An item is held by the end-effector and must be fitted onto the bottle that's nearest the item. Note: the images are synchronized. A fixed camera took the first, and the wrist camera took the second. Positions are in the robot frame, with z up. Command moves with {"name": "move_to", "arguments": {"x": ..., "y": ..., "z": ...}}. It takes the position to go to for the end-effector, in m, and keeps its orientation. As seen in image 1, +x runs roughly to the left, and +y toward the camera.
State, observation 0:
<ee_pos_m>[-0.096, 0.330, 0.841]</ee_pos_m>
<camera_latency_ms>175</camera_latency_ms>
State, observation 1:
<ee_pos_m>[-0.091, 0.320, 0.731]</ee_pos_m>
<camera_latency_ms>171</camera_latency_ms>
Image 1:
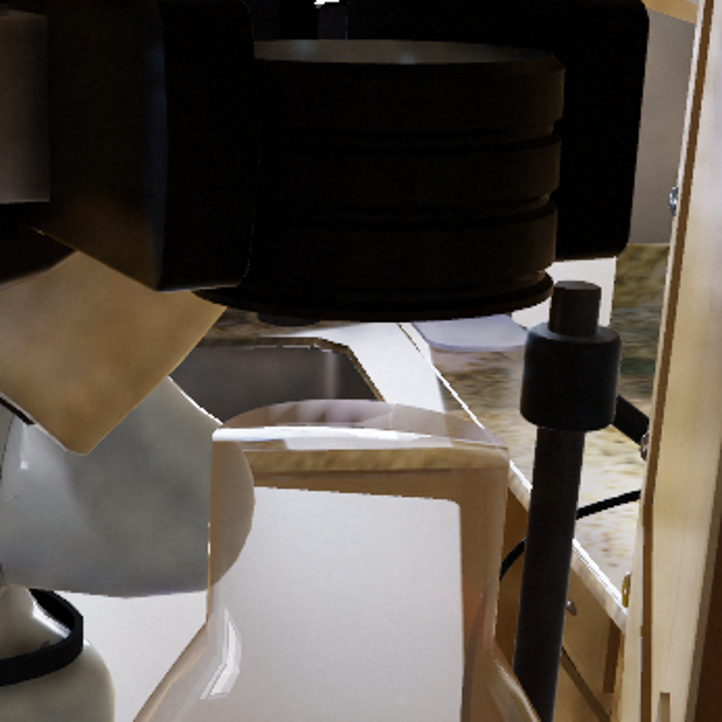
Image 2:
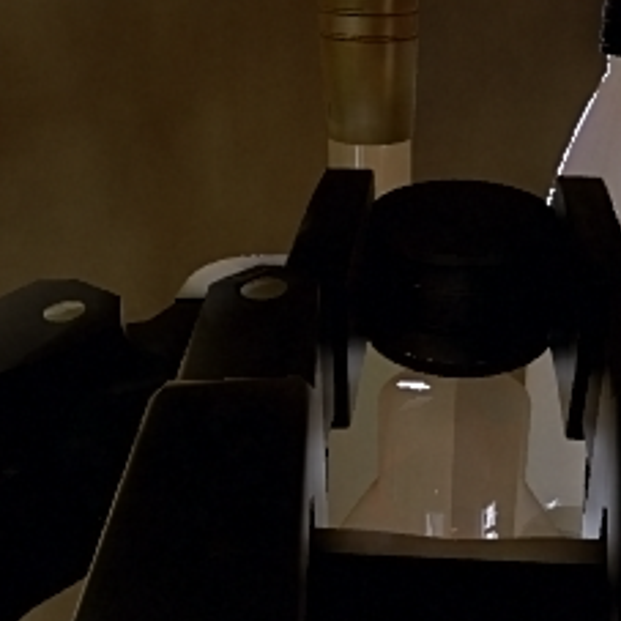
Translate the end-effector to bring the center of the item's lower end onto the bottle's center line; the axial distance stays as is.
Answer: {"name": "move_to", "arguments": {"x": -0.091, "y": 0.320, "z": 0.731}}
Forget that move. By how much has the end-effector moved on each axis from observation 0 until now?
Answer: [0.005, -0.010, -0.110]
